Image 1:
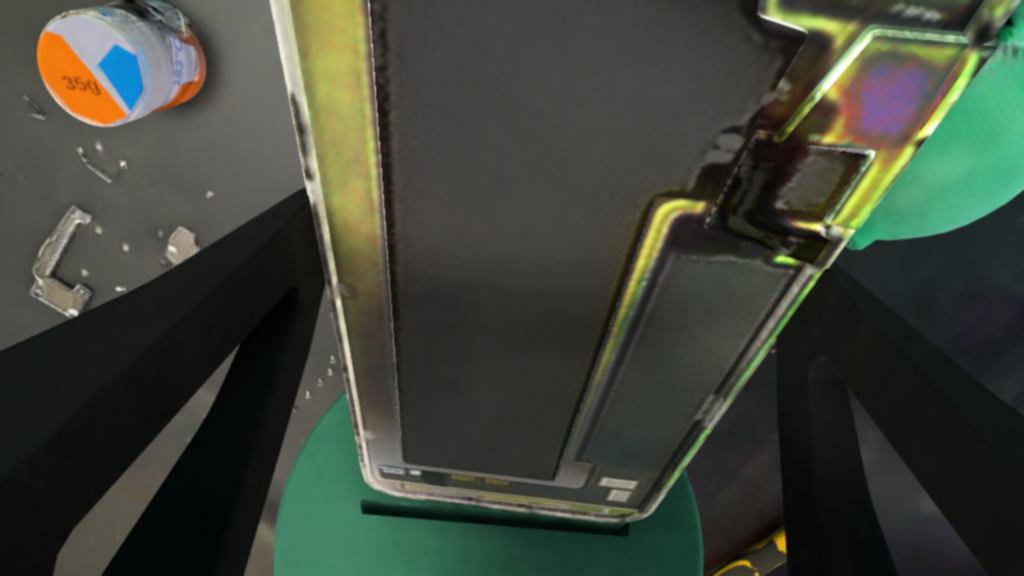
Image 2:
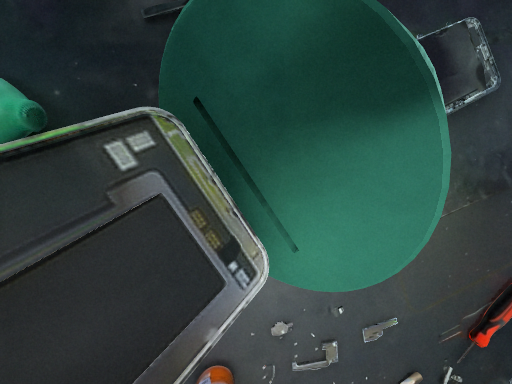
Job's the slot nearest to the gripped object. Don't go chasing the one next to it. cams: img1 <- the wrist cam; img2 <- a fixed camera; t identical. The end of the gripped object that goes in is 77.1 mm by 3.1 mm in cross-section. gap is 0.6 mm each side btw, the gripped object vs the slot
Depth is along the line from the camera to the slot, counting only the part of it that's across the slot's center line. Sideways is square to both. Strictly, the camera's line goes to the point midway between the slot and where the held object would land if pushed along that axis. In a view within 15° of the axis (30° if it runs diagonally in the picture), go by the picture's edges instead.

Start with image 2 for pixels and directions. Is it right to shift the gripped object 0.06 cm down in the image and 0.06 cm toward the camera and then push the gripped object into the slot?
No. Swing the gripped object's tail end 7° toward the camera, pivoting on its leading end. Roll it 2° counterclockwise, as seen from its tail end. Then make that move, and guide it straight in.
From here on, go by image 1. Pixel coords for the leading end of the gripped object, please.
[502, 505]
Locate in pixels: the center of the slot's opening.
[496, 517]
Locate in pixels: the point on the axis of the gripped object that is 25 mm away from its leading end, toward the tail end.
[513, 467]
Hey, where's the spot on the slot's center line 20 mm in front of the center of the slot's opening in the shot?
[503, 499]
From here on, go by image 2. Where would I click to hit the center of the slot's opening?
[247, 178]
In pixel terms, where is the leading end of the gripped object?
[227, 189]
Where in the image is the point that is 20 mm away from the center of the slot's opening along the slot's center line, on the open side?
[212, 201]
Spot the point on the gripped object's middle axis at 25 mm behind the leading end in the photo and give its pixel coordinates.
[168, 228]
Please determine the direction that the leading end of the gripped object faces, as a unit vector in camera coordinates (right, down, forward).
[0.66, -0.49, 0.57]
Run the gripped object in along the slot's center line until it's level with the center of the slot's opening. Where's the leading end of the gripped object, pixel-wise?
[245, 177]
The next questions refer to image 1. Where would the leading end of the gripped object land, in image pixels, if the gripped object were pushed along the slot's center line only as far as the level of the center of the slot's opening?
[498, 516]
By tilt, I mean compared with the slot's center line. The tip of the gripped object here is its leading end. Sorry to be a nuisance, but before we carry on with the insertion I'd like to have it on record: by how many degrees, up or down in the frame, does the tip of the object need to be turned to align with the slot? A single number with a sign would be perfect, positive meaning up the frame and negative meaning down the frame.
+7°
